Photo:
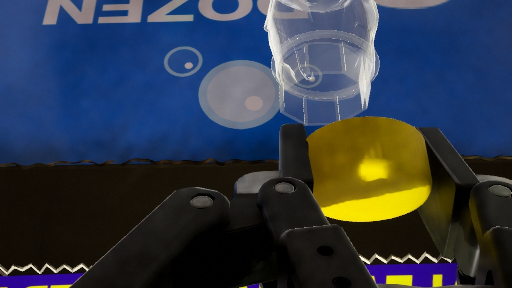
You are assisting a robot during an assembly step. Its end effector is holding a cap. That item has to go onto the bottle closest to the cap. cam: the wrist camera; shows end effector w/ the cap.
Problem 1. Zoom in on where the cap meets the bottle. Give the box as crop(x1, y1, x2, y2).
crop(230, 20, 490, 280)
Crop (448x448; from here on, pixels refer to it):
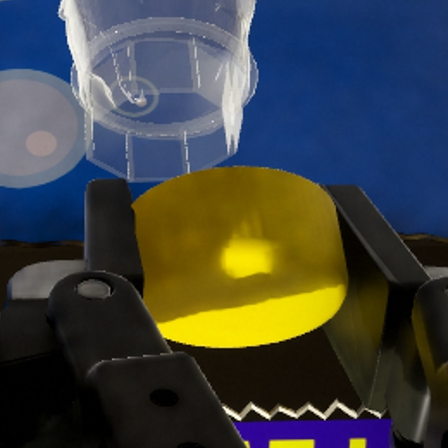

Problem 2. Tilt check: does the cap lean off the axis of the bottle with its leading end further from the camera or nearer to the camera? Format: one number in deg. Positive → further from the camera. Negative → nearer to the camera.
0

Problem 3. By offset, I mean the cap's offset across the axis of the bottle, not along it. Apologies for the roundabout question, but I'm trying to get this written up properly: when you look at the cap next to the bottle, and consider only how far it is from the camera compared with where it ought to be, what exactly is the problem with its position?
It's too close to the camera

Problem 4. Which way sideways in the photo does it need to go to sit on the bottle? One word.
left

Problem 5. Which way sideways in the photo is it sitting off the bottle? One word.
right

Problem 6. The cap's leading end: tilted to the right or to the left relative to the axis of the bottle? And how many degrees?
0°

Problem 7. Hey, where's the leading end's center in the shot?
(227, 223)

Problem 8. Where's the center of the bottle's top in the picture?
(162, 138)

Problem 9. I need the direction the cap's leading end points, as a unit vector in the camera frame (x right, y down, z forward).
[0.00, -0.85, 0.53]

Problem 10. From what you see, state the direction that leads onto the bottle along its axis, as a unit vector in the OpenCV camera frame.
[0.00, -0.84, 0.54]

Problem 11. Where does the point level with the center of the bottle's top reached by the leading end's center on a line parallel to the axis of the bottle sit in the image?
(214, 115)

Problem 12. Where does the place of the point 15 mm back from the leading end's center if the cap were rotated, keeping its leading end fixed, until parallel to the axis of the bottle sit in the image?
(237, 303)

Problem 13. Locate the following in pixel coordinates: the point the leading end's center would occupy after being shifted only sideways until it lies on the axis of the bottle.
(171, 244)
